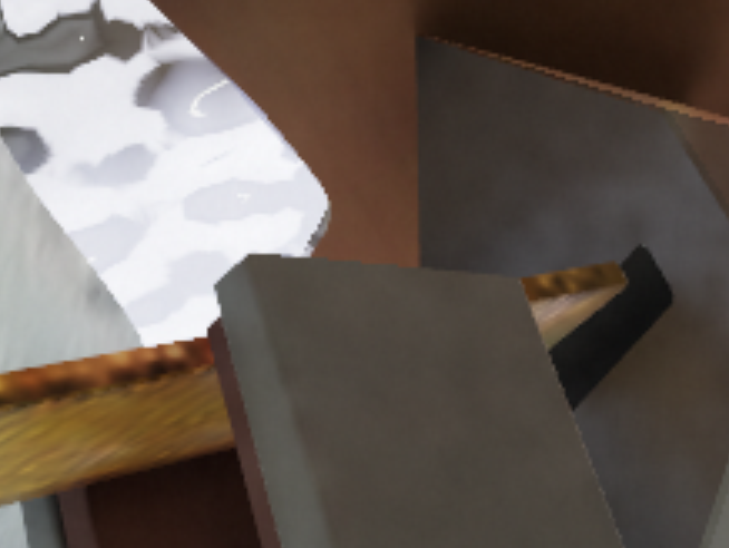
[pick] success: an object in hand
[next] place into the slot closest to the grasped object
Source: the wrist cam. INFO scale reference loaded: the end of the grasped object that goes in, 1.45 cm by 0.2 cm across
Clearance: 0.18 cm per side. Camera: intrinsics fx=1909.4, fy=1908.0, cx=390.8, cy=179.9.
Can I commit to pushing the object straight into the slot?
Not yet. Swing the object's back end 14° toward the top of the picture and 9° away from the viewer, pivoting on its leading end. Roll it 10° anticlockwise, as seen from its back end. Shift the object 2.1 mm toward the bottom of the picture. Then push it straight in.

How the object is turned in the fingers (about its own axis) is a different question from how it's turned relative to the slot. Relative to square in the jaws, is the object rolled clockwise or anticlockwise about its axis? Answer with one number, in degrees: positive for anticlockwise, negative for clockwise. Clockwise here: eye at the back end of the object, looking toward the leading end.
2
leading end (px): [567, 319]
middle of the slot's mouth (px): [584, 351]
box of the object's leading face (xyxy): [501, 256, 638, 379]
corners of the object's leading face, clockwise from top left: [501, 355], [624, 256], [638, 281], [514, 379]
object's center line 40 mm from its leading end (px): [133, 416]
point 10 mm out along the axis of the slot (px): [481, 337]
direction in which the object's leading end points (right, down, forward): [0.68, -0.09, 0.72]
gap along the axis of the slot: 1.6 mm
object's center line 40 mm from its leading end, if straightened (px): [84, 243]
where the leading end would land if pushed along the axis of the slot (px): [583, 322]
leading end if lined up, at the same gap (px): [568, 349]
